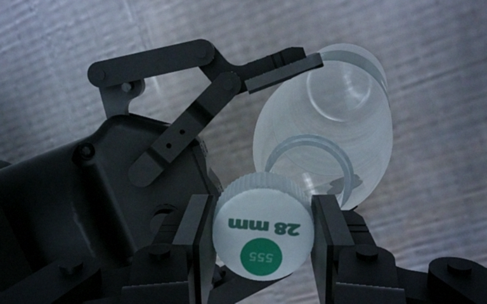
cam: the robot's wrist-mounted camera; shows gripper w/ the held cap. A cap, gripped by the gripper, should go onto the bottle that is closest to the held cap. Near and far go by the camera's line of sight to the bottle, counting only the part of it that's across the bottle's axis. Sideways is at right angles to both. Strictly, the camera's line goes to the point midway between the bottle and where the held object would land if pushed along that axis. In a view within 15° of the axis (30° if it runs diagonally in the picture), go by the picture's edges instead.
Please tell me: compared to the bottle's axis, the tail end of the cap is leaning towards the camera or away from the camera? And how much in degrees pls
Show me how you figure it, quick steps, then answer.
Leading end at (263, 217)
10 mm back along its center line: (263, 230)
If it were straight, that would be at (256, 230)
The difference has a component of 2.7 px towards the camera
At about 3.01 px/mm, that's 2.7 / 3.01 = 0.9 mm
Its tail end leans asin(0.9 / 10) = 5° that way, so its leading end points away from the camera
So: Towards, 5°

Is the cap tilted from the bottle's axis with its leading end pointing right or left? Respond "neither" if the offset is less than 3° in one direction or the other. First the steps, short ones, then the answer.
Leading end at (263, 217)
10 mm back along its center line: (263, 230)
If it were straight, that would be at (256, 230)
The difference has a component of 6.4 px right
At about 3.38 px/mm, that's 6.4 / 3.38 = 1.9 mm
Its tail end leans asin(1.9 / 10) = 11° that way, so its leading end points left
So: Left

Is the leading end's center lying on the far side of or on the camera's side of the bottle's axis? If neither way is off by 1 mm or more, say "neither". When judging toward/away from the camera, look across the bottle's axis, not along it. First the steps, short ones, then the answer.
Leading end at (263, 217), bottle at (302, 193)
Gap along the axis ≈ 11.3 mm
Pushed straight on, it lands at (270, 204)
Its miss has a component of 24.0 px away from the camera
Scale that way ≈ 2.77 px/mm
Offset = 24.0 / 2.77 = 8.7 mm
So: Far side

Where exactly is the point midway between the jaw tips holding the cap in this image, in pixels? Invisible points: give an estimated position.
(262, 232)

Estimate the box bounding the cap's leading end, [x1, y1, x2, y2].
[214, 171, 312, 262]

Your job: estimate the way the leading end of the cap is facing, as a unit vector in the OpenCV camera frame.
[0.03, -0.26, 0.96]

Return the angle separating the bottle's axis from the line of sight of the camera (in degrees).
22°

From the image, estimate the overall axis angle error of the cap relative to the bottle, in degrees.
12°

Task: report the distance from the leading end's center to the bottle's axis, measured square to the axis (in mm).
11.9 mm
